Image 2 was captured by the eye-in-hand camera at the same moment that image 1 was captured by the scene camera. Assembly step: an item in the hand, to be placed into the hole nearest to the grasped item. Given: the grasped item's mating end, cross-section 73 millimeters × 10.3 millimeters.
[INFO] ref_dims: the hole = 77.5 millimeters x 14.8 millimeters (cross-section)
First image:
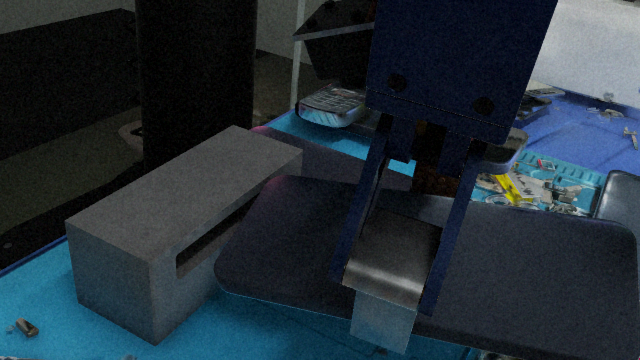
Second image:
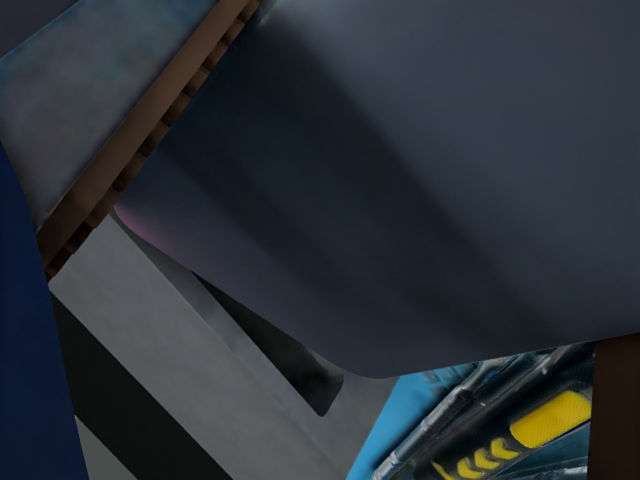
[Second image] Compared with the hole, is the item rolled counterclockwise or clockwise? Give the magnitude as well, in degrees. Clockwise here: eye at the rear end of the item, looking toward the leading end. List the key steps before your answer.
Across its leading end, its midline runs from (132, 208) to (353, 356)
Matched to the hole, that would run from (150, 188) to (341, 379)
So it's rolled about 12° counterclockwise
Answer: counterclockwise, 12°
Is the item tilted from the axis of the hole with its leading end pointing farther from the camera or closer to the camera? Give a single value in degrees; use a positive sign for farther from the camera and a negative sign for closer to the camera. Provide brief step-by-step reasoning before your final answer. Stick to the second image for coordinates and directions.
If it were straight, the item would be seen about 38° from end-on
It's seen about 27° from end-on
Its rear end leans 38 - 27 = 11° closer to the camera, so its leading end points farther from the camera
Answer: +11
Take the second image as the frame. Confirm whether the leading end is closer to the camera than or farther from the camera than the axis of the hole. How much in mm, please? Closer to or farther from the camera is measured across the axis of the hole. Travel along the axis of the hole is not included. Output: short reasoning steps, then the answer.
The second image: leading end at (249, 286), hole at (239, 286)
The first image: leading end at (243, 226), hole at (230, 226)
Let g be the gap along the axis, d the offset away from the second image's camera, and s the offset downward in the second image
s ≈ 0.7 mm
In the second image it looks 2.0 mm out along the axis: 0.6 g + 0.8 d = 2.0
In the first image it looks 5.5 mm out along the axis: 0.88 g + 0.14 d - 0.46 s = 5.5
Solving: g = 7.1 mm, d = -2.8 mm
Answer: closer, 2.8 mm
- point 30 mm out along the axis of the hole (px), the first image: (283, 249)
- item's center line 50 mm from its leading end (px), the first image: (343, 244)
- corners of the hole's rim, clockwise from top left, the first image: (175, 255), (275, 180), (274, 203), (176, 282)
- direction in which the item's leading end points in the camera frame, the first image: [-0.93, -0.13, 0.34]
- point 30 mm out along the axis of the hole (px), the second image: (321, 257)
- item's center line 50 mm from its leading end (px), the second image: (365, 225)
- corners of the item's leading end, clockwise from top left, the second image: (144, 191), (361, 339), (345, 374), (120, 226)
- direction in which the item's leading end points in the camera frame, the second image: [-0.48, 0.27, 0.83]
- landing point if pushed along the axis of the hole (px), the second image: (231, 293)
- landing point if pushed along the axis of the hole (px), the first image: (231, 221)
